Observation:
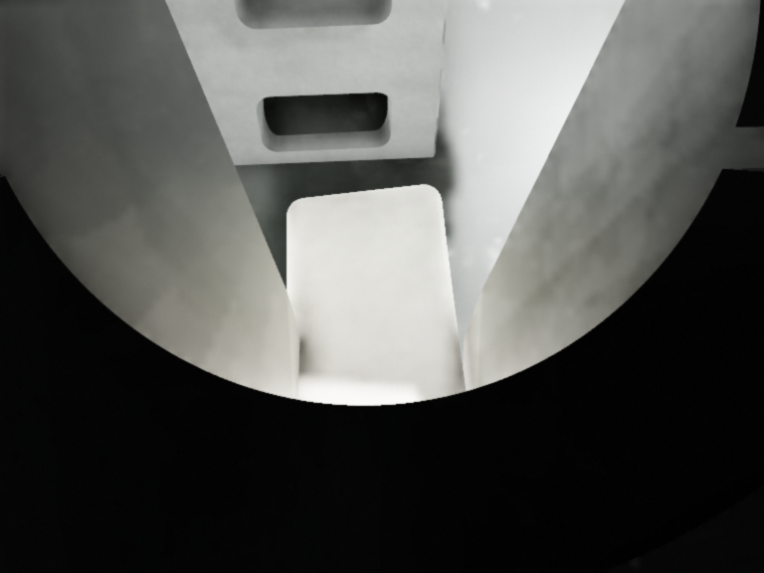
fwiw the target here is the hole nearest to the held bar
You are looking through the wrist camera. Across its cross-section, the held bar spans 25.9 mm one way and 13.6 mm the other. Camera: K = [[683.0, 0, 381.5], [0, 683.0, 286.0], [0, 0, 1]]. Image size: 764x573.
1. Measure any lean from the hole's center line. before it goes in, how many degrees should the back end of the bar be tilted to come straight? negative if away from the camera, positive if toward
+8°
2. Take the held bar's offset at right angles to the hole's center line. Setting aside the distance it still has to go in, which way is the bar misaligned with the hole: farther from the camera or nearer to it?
Nearer
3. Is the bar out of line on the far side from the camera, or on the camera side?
On the camera side, 6 mm.
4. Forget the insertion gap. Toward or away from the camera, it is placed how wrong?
Too much toward the camera
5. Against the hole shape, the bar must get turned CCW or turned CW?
CW
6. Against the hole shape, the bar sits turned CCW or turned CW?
CCW
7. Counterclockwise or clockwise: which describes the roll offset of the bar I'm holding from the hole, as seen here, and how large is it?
Counterclockwise, 7°.
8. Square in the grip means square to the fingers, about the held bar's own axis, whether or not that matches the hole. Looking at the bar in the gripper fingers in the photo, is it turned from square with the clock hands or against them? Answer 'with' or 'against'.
against
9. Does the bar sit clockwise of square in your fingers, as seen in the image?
No
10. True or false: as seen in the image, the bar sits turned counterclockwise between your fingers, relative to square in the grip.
True
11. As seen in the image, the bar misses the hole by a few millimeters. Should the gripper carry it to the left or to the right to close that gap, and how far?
To the left, 7 mm
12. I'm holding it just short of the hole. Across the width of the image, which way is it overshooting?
To the right.
